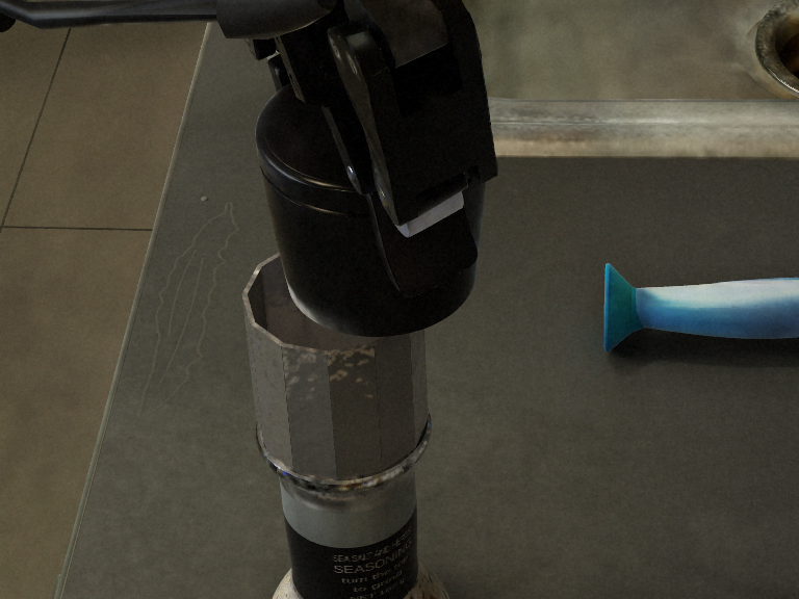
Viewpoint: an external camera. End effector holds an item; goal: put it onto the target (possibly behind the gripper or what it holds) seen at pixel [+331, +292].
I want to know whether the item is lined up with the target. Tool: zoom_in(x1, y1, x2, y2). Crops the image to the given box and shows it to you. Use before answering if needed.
zoom_in(190, 0, 670, 480)
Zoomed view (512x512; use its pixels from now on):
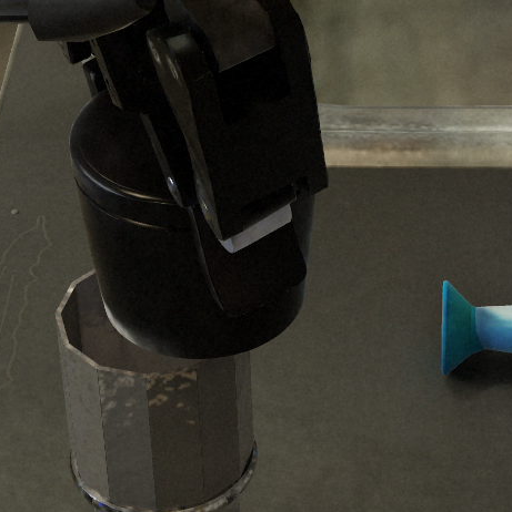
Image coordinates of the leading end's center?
(204, 296)
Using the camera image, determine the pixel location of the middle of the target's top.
(151, 312)
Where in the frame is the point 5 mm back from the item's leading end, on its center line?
(203, 281)
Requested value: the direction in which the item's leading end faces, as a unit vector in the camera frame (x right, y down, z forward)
[0.04, 0.76, 0.64]
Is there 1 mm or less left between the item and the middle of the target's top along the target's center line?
no
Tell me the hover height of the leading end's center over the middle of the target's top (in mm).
12.0 mm
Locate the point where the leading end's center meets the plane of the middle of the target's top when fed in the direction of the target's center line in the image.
(206, 332)
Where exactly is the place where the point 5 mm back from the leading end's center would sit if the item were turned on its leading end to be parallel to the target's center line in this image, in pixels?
(203, 281)
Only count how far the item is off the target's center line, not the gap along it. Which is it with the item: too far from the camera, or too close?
Too close to the camera, 9.6 mm.
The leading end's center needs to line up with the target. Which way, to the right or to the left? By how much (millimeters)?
left, 13.7 mm
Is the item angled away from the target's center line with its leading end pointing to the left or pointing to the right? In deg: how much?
0°
